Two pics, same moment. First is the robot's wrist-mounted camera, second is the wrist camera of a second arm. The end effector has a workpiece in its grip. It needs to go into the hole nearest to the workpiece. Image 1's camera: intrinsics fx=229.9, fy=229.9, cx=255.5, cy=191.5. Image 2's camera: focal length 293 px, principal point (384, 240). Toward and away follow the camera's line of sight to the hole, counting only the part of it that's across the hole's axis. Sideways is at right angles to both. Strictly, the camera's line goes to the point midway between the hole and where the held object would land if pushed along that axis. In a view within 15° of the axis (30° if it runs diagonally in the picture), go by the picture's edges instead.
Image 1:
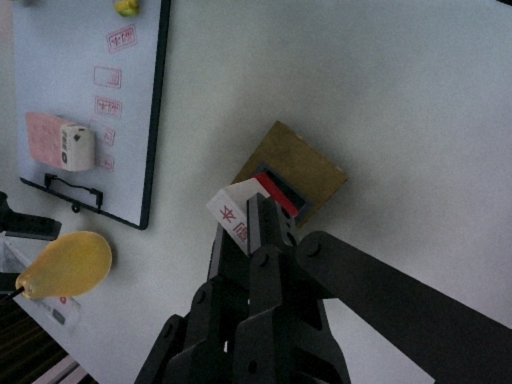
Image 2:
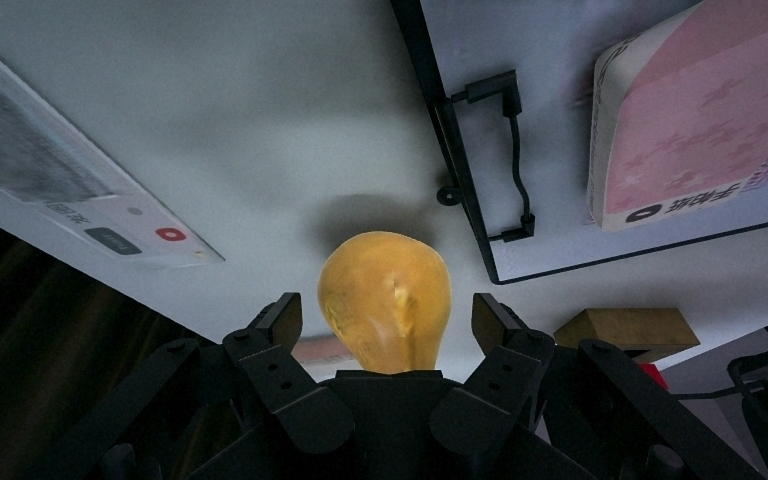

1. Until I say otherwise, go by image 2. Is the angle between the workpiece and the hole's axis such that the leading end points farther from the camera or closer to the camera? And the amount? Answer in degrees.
1° farther

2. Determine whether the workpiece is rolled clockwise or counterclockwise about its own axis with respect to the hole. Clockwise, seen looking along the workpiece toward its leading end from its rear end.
Clockwise
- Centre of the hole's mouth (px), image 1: (276, 196)
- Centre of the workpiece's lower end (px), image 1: (272, 199)
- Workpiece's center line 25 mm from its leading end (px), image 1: (261, 206)
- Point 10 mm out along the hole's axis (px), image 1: (273, 198)
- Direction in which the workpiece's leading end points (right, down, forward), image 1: [0.34, -0.14, 0.93]
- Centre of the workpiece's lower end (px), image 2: (629, 369)
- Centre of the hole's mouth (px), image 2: (623, 356)
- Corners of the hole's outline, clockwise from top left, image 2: (598, 362), (626, 350), (651, 349), (621, 362)
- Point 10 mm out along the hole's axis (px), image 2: (629, 367)
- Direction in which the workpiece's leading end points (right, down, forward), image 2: [-0.02, -0.77, 0.63]
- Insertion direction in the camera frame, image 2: [-0.01, -0.79, 0.61]
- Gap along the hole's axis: 11.5 mm
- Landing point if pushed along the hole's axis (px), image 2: (623, 356)
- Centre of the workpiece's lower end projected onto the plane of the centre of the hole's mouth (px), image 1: (276, 196)

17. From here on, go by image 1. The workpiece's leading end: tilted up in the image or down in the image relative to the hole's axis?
Down
